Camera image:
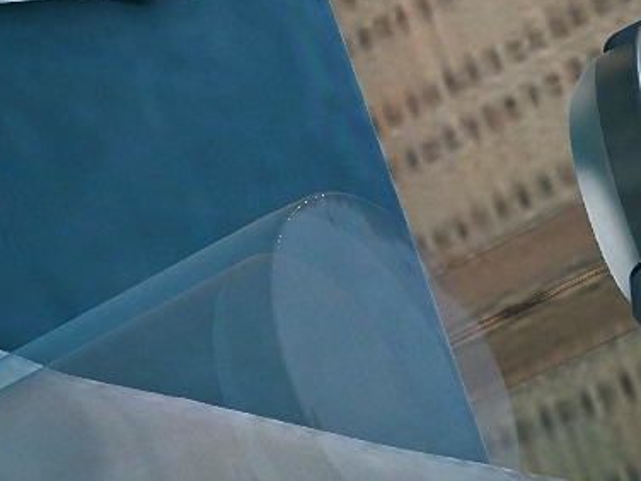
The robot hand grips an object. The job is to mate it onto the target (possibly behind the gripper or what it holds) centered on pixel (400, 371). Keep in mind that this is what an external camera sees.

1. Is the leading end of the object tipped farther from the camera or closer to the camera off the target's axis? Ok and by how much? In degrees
closer, 14°
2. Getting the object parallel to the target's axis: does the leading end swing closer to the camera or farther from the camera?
farther
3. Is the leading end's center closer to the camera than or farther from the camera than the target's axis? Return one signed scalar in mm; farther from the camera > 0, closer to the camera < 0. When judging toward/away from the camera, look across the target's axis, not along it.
17.3
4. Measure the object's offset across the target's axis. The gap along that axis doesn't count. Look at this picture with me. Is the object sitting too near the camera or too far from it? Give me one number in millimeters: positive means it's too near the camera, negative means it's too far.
-17.3 mm
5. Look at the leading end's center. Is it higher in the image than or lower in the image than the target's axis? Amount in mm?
higher, 10.3 mm
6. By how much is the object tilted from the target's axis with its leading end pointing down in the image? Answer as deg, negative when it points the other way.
-10
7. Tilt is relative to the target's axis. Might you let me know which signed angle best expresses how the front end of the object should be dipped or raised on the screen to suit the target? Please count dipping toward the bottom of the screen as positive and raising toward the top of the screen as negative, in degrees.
+10°
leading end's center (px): (604, 201)
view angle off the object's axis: 79°
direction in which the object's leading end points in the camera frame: [-0.91, 0.29, 0.31]
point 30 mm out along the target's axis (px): (546, 300)
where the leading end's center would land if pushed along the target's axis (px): (418, 294)
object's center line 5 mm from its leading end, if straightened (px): (629, 189)
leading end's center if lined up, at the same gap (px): (592, 278)
